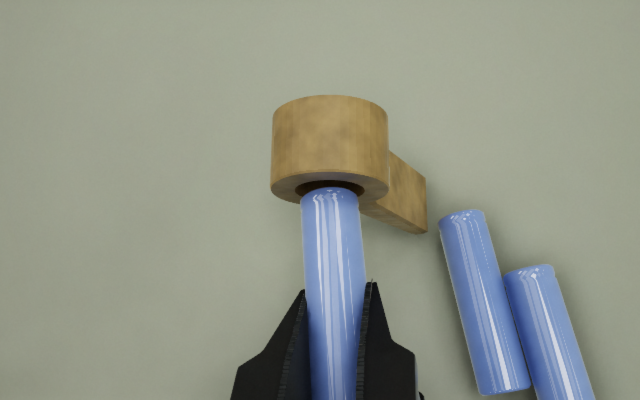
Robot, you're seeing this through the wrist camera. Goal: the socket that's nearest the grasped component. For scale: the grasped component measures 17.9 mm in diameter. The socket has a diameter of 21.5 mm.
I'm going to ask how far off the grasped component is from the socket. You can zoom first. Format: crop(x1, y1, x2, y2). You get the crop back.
crop(160, 90, 470, 400)
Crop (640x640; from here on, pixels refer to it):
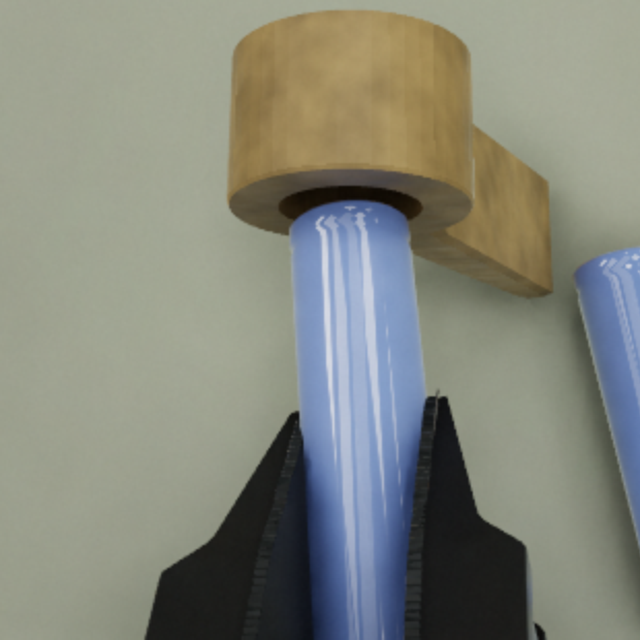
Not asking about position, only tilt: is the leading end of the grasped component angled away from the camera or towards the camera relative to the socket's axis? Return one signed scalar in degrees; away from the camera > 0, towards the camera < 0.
9
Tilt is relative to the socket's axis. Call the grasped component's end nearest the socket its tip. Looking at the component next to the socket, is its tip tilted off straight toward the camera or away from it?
Its tip is tilted off away from the camera.
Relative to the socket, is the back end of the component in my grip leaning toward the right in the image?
Yes
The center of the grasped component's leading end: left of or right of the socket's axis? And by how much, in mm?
Left, 0.3 mm
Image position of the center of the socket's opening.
(350, 208)
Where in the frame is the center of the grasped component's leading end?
(348, 223)
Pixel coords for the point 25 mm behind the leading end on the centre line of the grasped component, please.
(361, 383)
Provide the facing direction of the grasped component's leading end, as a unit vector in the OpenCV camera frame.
[-0.07, -0.90, 0.42]
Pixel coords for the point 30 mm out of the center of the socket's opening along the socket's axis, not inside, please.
(348, 410)
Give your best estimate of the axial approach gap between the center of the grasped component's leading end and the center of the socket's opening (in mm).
1.8 mm
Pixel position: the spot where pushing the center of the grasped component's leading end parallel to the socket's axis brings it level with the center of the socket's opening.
(348, 212)
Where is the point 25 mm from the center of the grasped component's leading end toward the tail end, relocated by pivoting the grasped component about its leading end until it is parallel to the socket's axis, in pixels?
(347, 389)
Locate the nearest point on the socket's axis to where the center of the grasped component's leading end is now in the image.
(350, 220)
